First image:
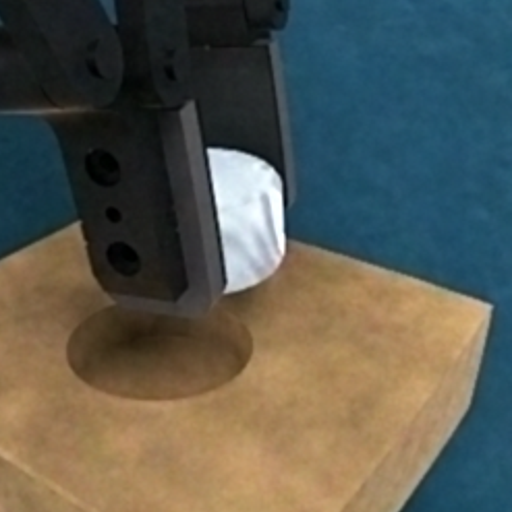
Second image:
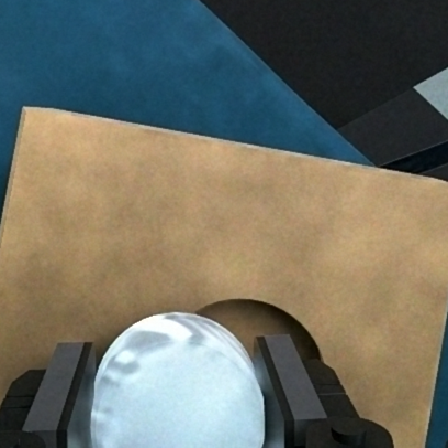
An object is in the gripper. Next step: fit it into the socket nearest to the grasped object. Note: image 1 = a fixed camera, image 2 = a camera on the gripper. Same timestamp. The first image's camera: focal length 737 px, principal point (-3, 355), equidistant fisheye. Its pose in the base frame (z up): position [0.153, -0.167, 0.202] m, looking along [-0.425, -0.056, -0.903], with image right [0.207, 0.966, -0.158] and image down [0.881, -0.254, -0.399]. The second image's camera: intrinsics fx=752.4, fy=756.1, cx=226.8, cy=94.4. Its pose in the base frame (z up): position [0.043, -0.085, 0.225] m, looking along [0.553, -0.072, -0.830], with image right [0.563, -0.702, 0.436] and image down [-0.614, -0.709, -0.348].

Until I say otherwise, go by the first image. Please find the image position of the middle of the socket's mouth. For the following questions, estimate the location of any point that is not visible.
(158, 343)
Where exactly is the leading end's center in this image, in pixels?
(203, 252)
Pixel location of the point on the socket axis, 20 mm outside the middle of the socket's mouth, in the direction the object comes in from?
(154, 252)
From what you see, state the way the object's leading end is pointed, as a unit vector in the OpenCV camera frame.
[0.19, 0.79, 0.58]
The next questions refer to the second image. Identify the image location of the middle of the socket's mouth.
(240, 385)
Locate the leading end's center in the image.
(176, 393)
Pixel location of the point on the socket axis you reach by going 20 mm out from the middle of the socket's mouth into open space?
(242, 422)
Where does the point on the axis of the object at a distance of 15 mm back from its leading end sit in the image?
(175, 423)
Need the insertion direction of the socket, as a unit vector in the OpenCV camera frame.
[0.00, 0.03, 1.00]
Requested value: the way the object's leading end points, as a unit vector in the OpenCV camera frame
[-0.06, 0.04, 1.00]
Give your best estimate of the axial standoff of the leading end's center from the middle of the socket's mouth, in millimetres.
15 mm
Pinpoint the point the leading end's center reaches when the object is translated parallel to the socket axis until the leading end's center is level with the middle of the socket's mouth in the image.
(180, 368)
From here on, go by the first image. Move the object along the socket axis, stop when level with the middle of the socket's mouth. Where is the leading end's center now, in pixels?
(203, 316)
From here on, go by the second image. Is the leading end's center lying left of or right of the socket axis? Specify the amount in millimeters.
Left, 13 mm
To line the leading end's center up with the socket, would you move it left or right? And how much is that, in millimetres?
Right, 13 mm
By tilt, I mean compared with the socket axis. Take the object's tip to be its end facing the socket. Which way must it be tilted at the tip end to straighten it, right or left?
right
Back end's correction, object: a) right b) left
b
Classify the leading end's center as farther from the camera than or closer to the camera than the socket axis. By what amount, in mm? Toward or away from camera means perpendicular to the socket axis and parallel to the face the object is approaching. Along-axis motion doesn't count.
Closer, 3 mm
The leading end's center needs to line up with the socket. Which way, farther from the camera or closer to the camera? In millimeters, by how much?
Farther, 3 mm
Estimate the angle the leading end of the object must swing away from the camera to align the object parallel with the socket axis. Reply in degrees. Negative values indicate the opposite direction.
-1
